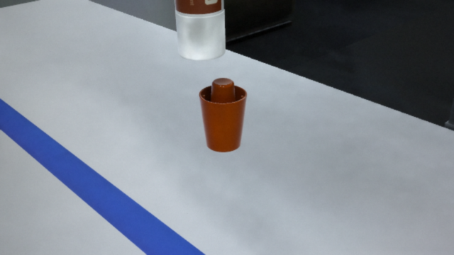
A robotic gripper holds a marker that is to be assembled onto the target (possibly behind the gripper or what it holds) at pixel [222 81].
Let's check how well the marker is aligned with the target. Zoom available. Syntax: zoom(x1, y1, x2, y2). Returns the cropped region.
zoom(140, 0, 260, 120)
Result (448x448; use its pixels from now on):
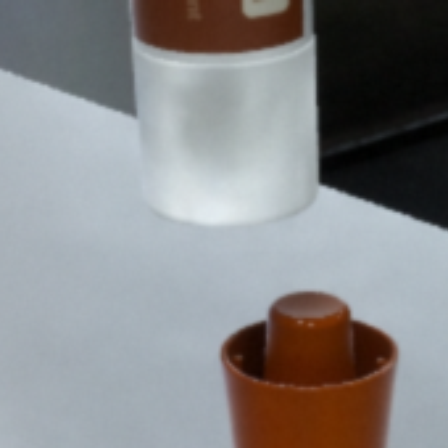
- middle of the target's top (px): [308, 305]
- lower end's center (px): [231, 195]
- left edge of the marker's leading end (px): [143, 198]
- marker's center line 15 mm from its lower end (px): [224, 50]
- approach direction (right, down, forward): [0.01, 0.88, 0.48]
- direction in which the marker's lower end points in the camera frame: [0.02, 0.87, 0.49]
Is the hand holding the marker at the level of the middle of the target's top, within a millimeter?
no
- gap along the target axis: 13.2 mm
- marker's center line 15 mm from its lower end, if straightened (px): [226, 49]
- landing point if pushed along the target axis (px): [234, 316]
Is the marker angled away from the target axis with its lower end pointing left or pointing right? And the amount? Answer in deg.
right, 1°
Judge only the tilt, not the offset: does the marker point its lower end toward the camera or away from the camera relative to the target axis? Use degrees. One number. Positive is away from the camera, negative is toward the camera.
1
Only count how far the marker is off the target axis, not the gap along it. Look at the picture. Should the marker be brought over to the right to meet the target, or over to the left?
right
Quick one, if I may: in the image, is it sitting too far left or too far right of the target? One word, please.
left
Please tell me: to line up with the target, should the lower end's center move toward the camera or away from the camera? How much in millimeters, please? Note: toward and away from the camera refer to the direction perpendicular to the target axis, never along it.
away, 2.6 mm
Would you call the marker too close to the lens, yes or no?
Yes
